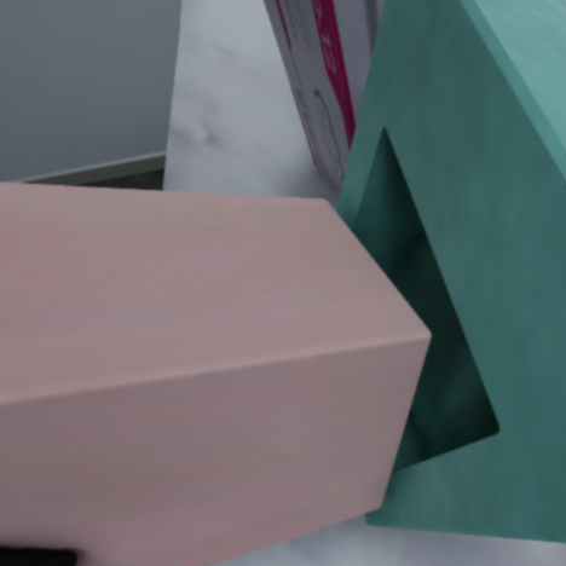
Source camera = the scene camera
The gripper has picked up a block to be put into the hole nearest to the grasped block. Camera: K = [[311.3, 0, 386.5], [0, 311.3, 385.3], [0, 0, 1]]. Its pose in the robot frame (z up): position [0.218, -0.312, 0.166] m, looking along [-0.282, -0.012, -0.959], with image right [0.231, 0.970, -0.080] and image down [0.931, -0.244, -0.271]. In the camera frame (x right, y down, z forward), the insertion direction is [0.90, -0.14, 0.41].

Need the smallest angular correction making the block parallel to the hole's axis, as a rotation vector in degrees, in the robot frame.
[-3, -1, -1]
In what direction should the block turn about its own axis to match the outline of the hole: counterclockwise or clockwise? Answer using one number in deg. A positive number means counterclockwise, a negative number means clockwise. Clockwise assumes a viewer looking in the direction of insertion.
-24.1
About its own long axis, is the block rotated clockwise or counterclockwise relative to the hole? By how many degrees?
counterclockwise, 24.1 degrees
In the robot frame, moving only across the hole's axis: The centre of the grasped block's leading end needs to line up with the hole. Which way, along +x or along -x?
+x
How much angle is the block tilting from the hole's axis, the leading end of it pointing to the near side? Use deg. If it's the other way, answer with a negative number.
2.3
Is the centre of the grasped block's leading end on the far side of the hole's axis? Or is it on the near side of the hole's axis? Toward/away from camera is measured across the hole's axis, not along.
far side
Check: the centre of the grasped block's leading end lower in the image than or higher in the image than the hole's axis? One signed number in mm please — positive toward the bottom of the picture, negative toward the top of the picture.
3
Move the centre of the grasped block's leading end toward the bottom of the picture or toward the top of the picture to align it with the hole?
up
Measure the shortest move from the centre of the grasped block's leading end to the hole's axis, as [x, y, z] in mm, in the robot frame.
[0.7, 3.8, 8.1]
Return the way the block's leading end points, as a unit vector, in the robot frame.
[-0.06, 0.92, -0.38]
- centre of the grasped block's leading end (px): (355, 356)
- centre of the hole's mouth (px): (377, 342)
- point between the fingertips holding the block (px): (108, 424)
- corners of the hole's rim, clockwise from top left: (384, 124), (504, 434), (373, 479), (329, 307)
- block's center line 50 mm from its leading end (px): (127, 390)
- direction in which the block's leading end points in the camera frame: [0.91, -0.18, 0.37]
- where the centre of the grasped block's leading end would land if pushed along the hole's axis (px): (366, 355)
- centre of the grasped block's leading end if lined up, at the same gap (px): (365, 343)
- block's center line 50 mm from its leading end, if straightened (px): (121, 381)
